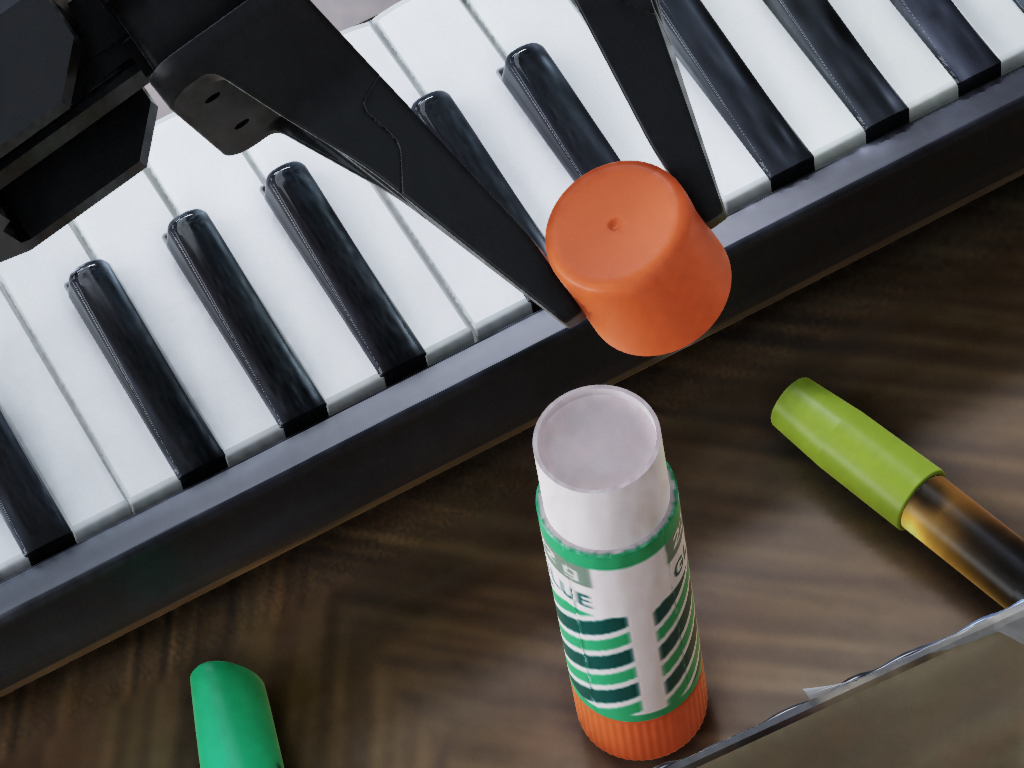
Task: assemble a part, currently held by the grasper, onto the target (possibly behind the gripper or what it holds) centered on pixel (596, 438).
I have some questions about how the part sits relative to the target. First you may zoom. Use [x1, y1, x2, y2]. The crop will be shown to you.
[470, 60, 960, 550]
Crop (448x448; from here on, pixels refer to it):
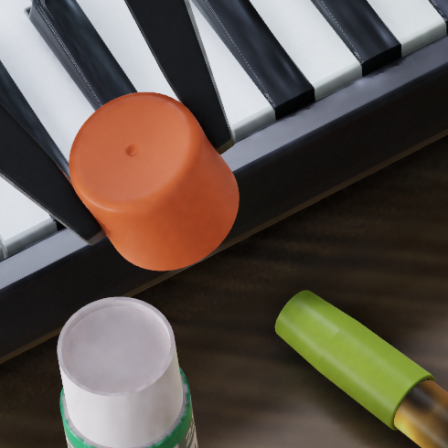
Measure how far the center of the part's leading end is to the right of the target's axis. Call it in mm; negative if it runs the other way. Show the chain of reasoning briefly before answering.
Leading end at (173, 209), target at (115, 346)
Gap along the axis ≈ 37.1 mm
Pushed straight on, it lands at (188, 318)
Its miss has a component of 76.3 px right
Scale that way ≈ 5.17 px/mm
Offset = 76.3 / 5.17 = 14.8 mm
Answer: +14.8
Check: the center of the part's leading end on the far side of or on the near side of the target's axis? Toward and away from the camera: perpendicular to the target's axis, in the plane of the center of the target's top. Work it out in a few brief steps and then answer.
Leading end at (173, 209), target at (115, 346)
Gap along the axis ≈ 37.1 mm
Pushed straight on, it lands at (188, 318)
Its miss has a component of 16.4 px to the far side
Scale that way ≈ 4.32 px/mm
Offset = 16.4 / 4.32 = 3.8 mm
Answer: Far side
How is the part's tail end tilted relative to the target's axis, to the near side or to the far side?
Near side
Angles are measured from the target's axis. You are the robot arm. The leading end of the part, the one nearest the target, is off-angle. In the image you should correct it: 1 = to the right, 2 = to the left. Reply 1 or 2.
2
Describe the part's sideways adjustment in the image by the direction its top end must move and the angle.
Right, 15°
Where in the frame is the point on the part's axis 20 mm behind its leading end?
(138, 158)
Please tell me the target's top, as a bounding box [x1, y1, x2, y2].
[56, 296, 174, 396]
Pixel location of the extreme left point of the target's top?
(56, 355)
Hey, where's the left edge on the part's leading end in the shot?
(108, 228)
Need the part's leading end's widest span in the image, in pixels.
139 px
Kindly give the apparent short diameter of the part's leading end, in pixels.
115 px
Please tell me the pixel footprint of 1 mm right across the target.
5.2
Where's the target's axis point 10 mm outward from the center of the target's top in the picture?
(111, 317)
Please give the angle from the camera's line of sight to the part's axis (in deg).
34°
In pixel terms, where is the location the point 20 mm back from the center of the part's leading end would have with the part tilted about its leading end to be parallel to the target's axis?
(164, 146)
